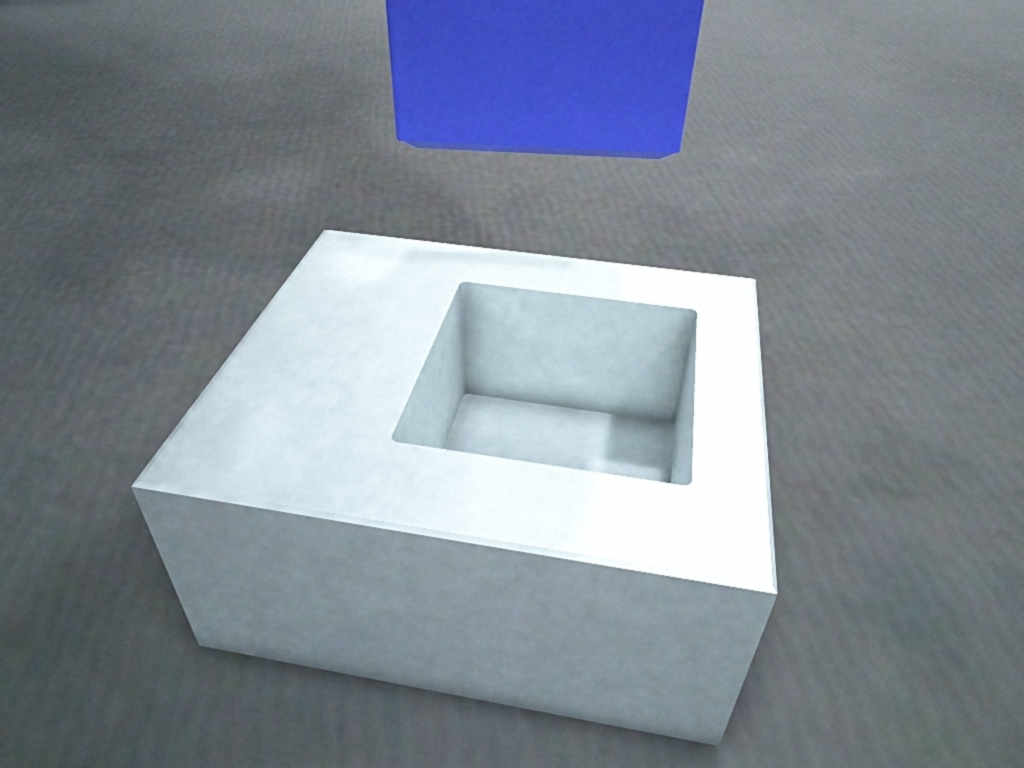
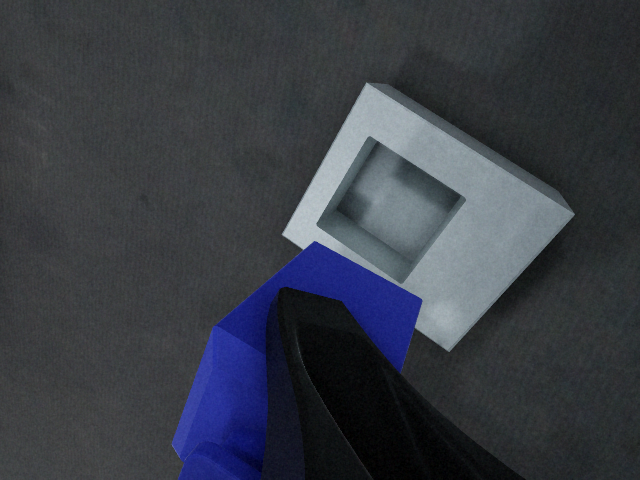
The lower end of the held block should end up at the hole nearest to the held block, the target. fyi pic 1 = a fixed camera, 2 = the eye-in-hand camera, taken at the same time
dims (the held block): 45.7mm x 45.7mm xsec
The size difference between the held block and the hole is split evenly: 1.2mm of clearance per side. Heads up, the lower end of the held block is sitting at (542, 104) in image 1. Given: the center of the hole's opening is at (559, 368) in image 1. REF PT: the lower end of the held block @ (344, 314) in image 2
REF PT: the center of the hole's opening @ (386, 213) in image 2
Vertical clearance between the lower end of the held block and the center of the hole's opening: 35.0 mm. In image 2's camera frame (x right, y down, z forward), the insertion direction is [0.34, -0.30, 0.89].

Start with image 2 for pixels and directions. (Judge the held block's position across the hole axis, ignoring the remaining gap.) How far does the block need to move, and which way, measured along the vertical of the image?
32.8 mm toward the top
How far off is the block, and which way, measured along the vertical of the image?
32.8 mm toward the bottom
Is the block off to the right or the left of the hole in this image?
The left
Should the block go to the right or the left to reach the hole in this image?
The right
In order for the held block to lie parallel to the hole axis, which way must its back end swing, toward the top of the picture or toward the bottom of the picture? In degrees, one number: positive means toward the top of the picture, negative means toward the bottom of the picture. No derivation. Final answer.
0
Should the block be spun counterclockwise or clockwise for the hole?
Clockwise
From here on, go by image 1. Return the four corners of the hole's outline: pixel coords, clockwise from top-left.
(460, 281), (697, 309), (691, 486), (389, 441)
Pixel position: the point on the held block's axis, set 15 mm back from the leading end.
(546, 17)
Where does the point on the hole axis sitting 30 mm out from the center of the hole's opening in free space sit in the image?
(569, 218)
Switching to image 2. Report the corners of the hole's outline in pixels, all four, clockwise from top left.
(368, 135), (467, 199), (401, 284), (315, 225)
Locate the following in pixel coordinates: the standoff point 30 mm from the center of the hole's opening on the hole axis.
(369, 232)
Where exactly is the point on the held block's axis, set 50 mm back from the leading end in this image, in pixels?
(294, 391)
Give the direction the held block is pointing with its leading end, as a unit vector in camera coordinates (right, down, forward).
[0.34, -0.30, 0.89]
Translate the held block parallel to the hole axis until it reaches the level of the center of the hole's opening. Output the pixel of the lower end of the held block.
(366, 279)
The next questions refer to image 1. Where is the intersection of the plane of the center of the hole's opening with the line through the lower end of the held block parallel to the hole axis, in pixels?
(535, 268)
